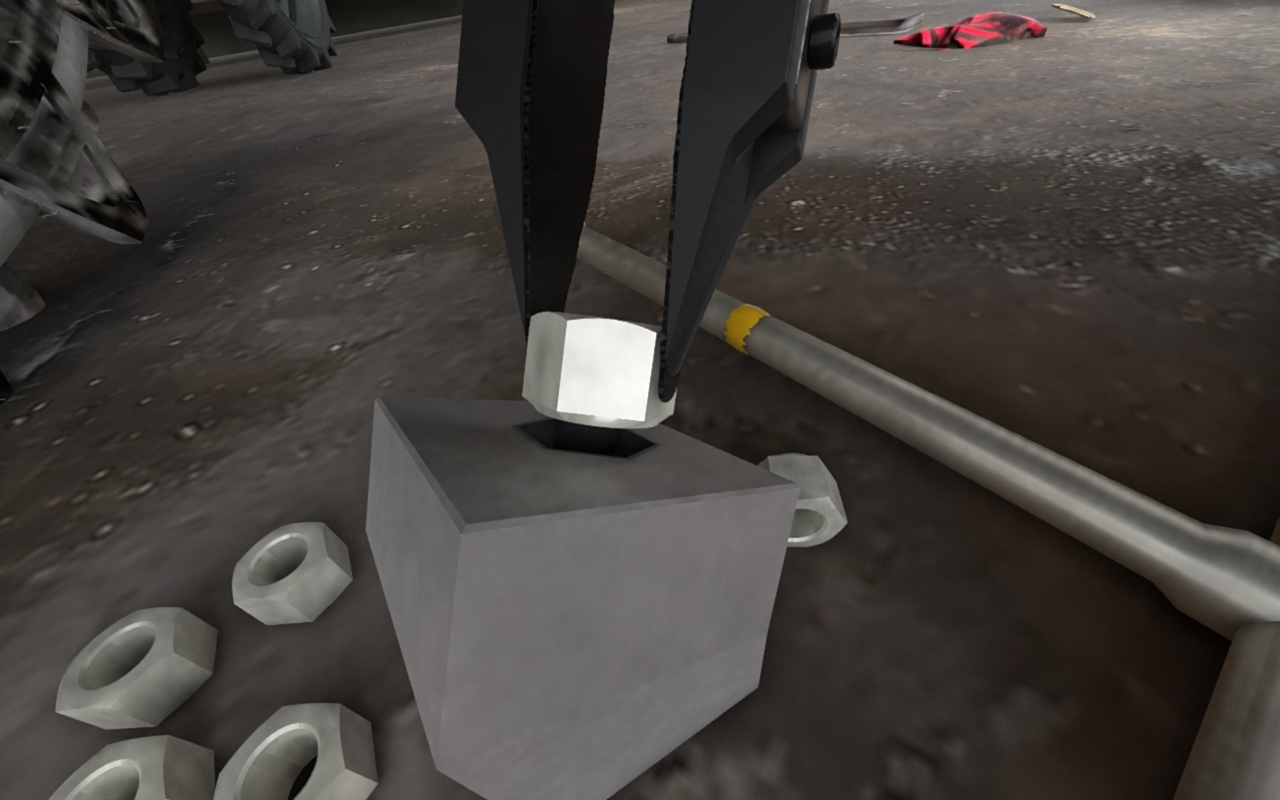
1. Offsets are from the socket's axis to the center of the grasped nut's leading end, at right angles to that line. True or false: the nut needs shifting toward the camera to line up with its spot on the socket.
False
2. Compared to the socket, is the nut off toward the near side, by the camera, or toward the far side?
Toward the near side, 8 mm.
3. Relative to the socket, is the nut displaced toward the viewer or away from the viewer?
Toward the viewer
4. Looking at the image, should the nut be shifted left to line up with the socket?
Yes
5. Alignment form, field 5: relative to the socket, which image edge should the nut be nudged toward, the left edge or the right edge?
Left edge
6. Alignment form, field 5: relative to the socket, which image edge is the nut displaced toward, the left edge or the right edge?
Right edge
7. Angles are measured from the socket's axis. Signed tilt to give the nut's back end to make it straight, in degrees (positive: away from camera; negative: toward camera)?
-3°
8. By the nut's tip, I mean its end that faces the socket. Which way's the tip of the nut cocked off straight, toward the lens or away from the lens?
Toward
